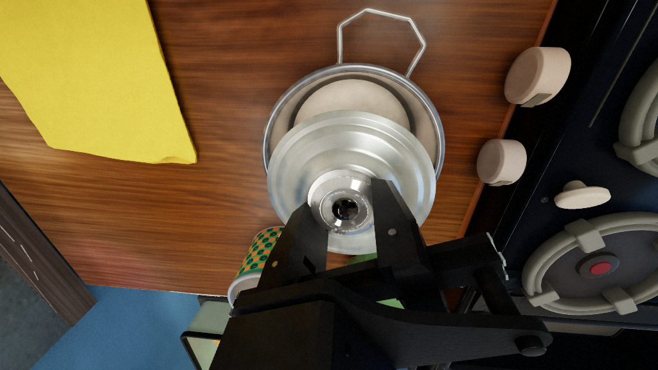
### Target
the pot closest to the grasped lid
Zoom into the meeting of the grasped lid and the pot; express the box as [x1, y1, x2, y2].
[180, 10, 540, 370]
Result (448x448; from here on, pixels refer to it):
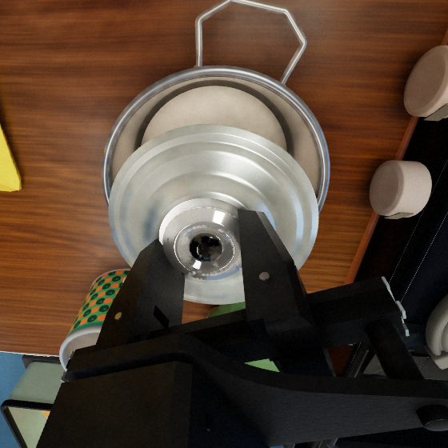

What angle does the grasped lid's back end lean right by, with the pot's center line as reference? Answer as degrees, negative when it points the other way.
-4

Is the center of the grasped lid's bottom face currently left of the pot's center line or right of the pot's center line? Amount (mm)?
Left, 1.4 mm

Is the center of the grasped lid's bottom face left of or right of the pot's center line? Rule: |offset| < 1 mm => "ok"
Left

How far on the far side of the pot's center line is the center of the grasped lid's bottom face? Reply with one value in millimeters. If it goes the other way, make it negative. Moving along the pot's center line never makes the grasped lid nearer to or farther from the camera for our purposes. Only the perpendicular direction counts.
14.7

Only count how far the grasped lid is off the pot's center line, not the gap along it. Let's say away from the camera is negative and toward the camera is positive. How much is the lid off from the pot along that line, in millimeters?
-14.7 mm

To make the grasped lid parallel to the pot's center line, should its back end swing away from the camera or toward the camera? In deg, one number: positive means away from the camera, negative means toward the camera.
0

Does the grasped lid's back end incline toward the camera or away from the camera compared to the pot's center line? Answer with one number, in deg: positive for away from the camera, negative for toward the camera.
0
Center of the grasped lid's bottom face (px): [208, 227]
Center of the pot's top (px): [211, 191]
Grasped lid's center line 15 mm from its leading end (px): [205, 247]
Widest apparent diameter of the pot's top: 230 px
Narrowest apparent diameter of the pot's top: 211 px
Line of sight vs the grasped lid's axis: 32°
